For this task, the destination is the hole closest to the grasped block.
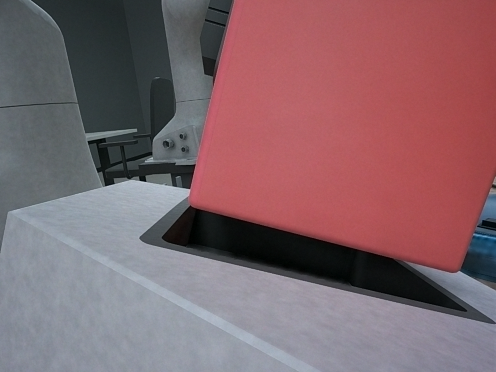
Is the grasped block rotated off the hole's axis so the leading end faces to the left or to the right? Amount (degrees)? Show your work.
Leading end at (300, 210)
50 mm back along its center line: (344, 65)
If it were straight, that would be at (339, 66)
The difference has a component of 4.1 px to the right
At about 3.09 px/mm, that's 4.1 / 3.09 = 1.3 mm
Its rear end leans asin(1.3 / 50) = 1° that way, so its leading end points to the left
=> Left, 1°
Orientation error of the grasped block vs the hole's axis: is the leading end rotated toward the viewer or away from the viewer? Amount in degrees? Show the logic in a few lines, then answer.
If it were straight, the grasped block would be seen about 83° from end-on
It's seen about 80° from end-on
Its rear end leans 83 - 80 = 3° toward the viewer, so its leading end points away from the viewer
=> Away, 3°
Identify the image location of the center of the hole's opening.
(293, 237)
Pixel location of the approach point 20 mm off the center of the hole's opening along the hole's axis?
(308, 180)
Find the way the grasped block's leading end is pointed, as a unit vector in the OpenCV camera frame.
[-0.26, 0.95, 0.15]
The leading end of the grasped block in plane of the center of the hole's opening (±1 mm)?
No
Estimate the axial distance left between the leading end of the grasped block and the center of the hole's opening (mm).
9.5 mm
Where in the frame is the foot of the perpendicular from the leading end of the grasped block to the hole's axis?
(300, 210)
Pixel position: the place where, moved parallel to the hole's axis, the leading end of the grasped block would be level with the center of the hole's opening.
(294, 236)
